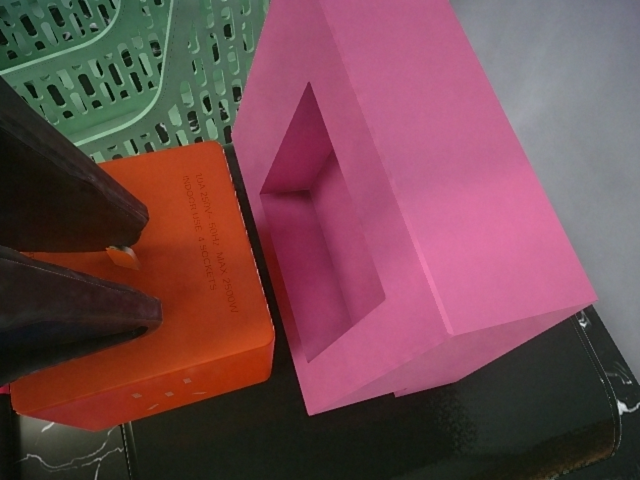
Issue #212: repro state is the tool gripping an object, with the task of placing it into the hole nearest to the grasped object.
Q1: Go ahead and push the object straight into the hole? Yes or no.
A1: No. Swing the object's tail end 6 deg toward the top of the picture and 12 deg nearer to the camera, pivoting on its leading end. Shift the object 7.7 mm toward the top of the picture and 19.8 mm nearer to the camera. Then guide it straight in.
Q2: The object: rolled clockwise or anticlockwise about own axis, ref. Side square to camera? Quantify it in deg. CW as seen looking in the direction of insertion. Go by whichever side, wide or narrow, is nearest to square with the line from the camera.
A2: Anticlockwise, 19 deg
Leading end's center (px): (249, 269)
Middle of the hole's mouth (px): (308, 234)
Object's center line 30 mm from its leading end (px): (150, 294)
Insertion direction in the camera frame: [0.90, -0.13, 0.41]
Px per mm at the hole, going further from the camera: 1.4
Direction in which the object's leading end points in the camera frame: [0.95, -0.24, 0.20]
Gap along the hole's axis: 12.8 mm
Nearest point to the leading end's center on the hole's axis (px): (265, 240)
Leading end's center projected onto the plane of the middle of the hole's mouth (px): (288, 263)
